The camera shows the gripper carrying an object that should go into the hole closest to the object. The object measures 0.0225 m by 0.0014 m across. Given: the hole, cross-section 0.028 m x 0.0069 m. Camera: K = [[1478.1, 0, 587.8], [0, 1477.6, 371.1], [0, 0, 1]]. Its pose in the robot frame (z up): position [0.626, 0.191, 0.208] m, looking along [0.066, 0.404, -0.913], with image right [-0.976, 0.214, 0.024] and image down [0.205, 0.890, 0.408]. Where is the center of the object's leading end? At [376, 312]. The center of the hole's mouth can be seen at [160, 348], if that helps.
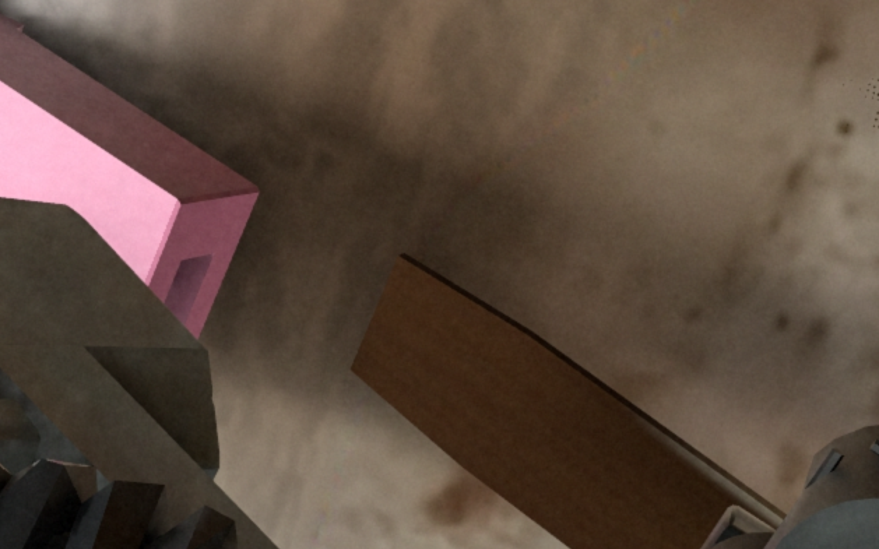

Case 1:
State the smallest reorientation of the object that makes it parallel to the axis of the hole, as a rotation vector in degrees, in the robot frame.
[0, -2, 2]

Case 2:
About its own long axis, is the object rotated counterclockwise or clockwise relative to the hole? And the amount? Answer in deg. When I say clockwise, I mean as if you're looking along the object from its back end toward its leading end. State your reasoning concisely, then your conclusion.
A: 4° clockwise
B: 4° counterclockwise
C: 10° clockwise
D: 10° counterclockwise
Across its leading end, its midline runs from [352, 368] to [401, 253]
Matched to the hole, that would run from [345, 371] to [408, 250]
So it's rolled about 10° counterclockwise
Answer: D

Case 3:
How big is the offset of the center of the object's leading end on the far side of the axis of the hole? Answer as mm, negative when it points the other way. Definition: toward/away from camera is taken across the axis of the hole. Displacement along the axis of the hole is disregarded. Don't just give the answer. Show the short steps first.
Leading end at [376, 312], hole at [160, 348]
Gap along the axis ≈ 19.6 mm
Pushed straight in, it lands at [260, 235]
Its miss has a component of 15.0 px farther from the camera
Scale that way ≈ 3.41 px/mm
Offset = 15.0 / 3.41 = 4.4 mm
Answer: 4.4

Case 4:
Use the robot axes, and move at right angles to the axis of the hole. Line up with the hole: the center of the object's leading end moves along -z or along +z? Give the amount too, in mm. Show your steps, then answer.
Move down in the image ≈ 19.5 mm, along [0.71, 0.57, 0.41]
Move farther from the camera ≈ -4.4 mm, along [-0.01, 0.59, -0.80]
z: 19.5 × 0.41 + -4.4 × -0.8 = 11.5 mm
Answer: +z, 11.5 mm

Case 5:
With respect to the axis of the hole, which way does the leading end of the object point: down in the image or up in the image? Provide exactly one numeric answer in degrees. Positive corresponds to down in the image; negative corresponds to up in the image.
-3

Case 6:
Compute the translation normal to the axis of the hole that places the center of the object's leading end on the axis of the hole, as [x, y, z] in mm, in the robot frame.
[13.9, 8.6, 11.6]

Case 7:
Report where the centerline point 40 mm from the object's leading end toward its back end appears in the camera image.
[620, 493]
